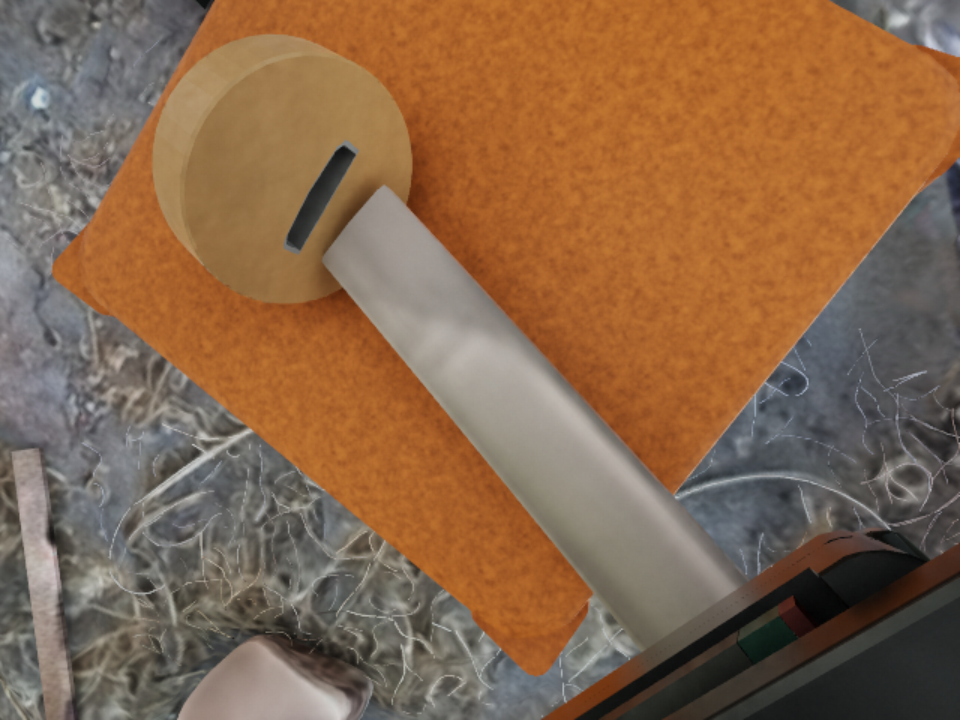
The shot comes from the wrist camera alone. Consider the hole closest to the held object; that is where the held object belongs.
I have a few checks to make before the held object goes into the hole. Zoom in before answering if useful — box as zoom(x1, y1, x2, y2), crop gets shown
zoom(170, 20, 620, 470)
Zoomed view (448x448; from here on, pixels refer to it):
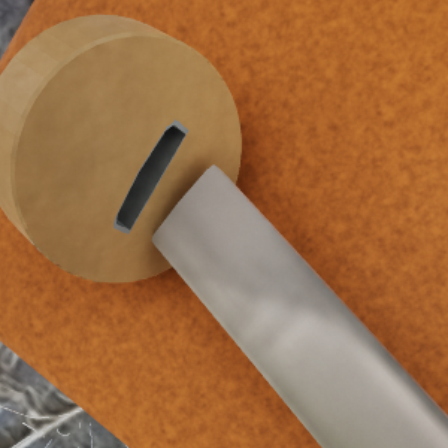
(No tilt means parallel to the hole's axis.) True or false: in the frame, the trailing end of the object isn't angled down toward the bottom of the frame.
False
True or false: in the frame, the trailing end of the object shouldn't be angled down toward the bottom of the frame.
True
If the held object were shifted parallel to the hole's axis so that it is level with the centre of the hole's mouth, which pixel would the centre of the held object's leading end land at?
x=175, y=198
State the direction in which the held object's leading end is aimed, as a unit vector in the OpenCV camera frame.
[-0.64, -0.74, 0.21]
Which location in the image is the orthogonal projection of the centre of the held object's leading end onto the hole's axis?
x=157, y=184
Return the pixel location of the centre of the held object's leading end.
x=183, y=204
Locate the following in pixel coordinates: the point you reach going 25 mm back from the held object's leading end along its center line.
x=237, y=267
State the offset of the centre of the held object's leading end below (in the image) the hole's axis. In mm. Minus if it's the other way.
0.2
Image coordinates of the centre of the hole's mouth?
x=148, y=177
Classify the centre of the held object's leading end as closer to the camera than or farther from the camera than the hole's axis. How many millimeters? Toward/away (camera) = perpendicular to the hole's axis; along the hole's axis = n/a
11.3 mm farther
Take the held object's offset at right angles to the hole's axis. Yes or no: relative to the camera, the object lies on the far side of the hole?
Yes
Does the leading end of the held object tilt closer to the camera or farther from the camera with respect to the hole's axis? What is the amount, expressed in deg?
10 degrees closer
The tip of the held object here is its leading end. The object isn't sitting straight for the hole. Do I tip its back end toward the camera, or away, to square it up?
Toward
